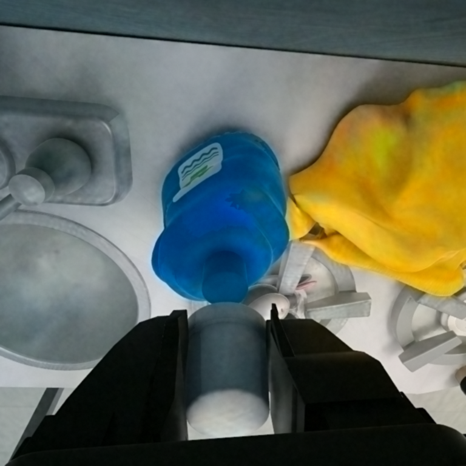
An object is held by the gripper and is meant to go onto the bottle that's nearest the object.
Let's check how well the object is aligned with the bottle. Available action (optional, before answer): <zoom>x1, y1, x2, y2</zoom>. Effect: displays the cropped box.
<zoom>150, 246, 370, 466</zoom>
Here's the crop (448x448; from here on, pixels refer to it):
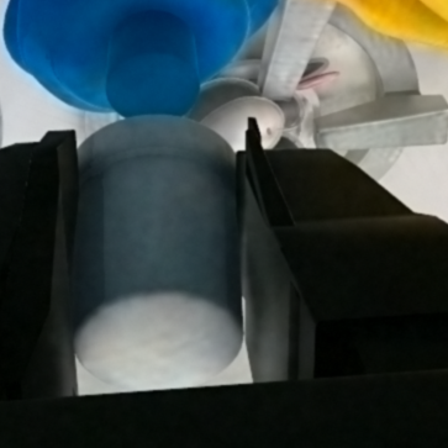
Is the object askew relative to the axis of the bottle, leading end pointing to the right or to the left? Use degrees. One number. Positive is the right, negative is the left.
0
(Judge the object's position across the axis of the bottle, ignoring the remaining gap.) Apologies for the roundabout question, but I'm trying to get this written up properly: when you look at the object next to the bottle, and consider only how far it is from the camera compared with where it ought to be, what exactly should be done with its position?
Move it closer to the camera
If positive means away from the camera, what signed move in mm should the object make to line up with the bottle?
-2.7 mm
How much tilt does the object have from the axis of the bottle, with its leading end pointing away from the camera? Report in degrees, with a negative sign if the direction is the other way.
+1
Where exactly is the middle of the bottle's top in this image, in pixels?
[152, 91]
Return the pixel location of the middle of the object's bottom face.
[153, 179]
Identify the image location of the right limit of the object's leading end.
[241, 176]
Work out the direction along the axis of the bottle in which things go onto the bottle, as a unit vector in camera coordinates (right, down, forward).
[-0.04, -0.49, 0.87]
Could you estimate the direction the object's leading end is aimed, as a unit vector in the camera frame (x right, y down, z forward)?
[-0.04, -0.48, 0.88]
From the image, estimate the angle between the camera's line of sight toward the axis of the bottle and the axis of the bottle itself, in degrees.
40°
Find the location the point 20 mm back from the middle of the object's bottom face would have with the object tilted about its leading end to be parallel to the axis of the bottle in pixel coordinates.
[157, 313]
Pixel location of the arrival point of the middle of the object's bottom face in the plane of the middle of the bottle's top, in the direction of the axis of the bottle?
[152, 103]
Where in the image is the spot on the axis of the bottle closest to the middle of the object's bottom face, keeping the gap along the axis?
[154, 165]
